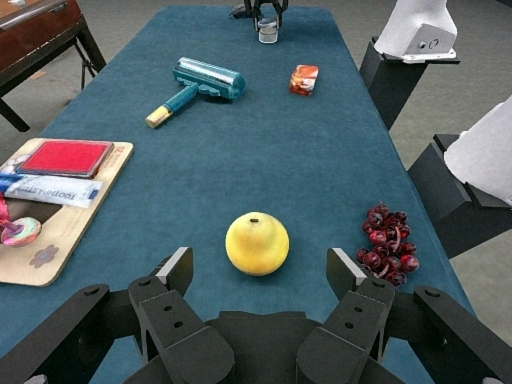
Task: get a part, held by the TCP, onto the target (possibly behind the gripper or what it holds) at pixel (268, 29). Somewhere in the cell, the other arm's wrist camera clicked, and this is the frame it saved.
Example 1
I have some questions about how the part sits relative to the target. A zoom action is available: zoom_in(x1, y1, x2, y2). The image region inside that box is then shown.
zoom_in(210, 0, 310, 100)
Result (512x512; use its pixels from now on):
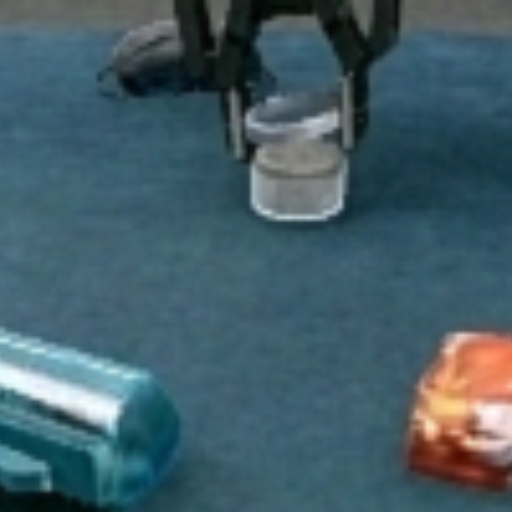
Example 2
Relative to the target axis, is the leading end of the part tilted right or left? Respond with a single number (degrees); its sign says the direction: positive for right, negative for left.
10
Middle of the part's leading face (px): [295, 124]
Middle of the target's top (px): [299, 152]
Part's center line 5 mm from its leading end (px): [294, 114]
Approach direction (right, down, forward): [0.00, 0.59, 0.80]
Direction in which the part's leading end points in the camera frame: [0.17, 0.59, 0.79]
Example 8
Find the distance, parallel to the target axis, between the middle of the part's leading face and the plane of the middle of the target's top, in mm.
Can't tell exactly at this size: roughly 0 to 46 mm. A closer look would settle it.
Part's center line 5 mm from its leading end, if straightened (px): [296, 114]
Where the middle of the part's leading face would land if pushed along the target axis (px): [294, 159]
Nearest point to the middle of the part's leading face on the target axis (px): [300, 117]
